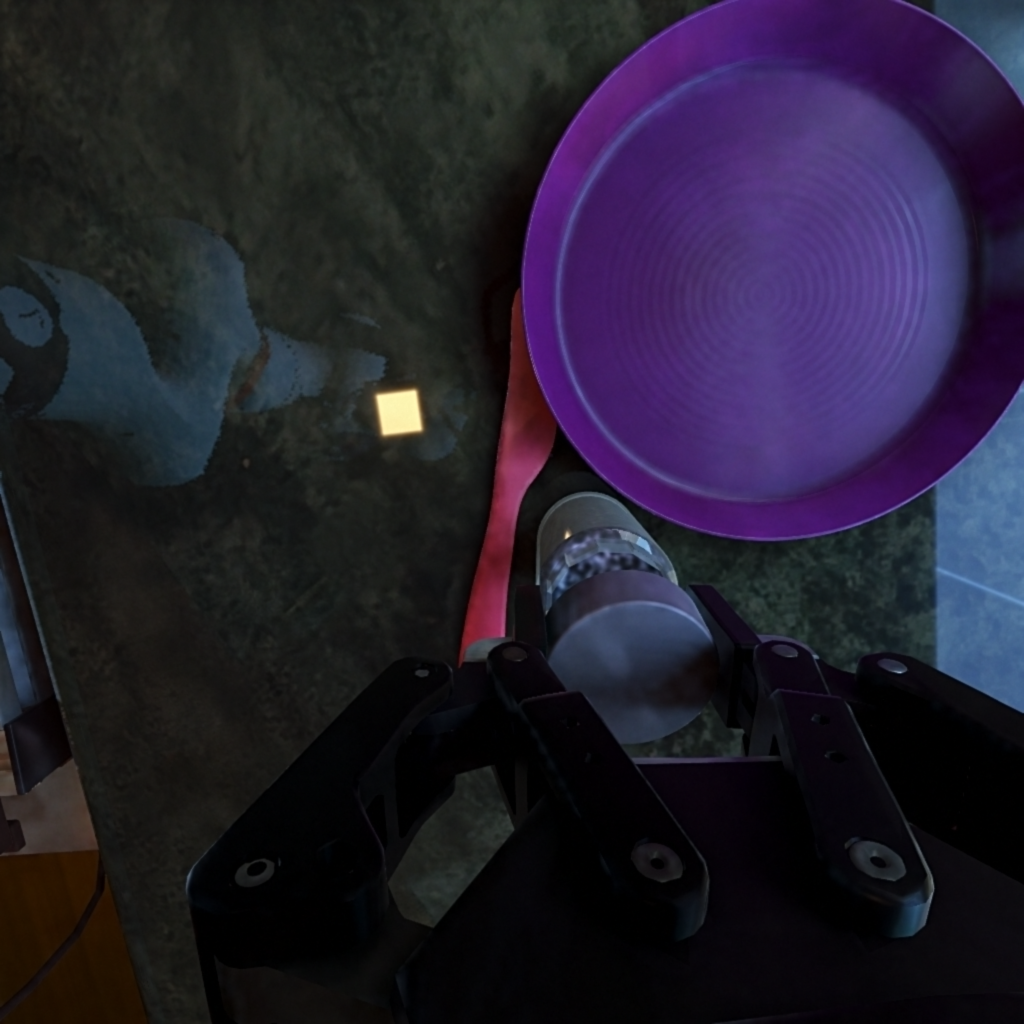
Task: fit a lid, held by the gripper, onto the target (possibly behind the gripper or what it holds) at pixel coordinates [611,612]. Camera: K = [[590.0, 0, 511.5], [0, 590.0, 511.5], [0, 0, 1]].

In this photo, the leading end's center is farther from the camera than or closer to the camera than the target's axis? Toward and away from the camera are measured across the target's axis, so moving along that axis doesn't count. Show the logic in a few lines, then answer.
Leading end at (620, 640), target at (611, 612)
Gap along the axis ≈ 7.7 mm
Pushed straight on, it lands at (616, 629)
Its miss has a component of 18.3 px farther from the camera
Scale that way ≈ 3.48 px/mm
Offset = 18.3 / 3.48 = 5.3 mm
Answer: farther

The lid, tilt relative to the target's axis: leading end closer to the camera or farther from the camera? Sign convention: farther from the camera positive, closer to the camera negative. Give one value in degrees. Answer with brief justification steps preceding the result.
If it were straight, the lid would be seen about 23° from end-on
It's seen about 37° from end-on
Its back end leans 37 - 23 = 14° farther from the camera, so its leading end points closer to the camera
Answer: -14
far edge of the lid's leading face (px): (641, 700)
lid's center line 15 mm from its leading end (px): (631, 678)
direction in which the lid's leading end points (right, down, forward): [-0.01, -0.40, 0.92]
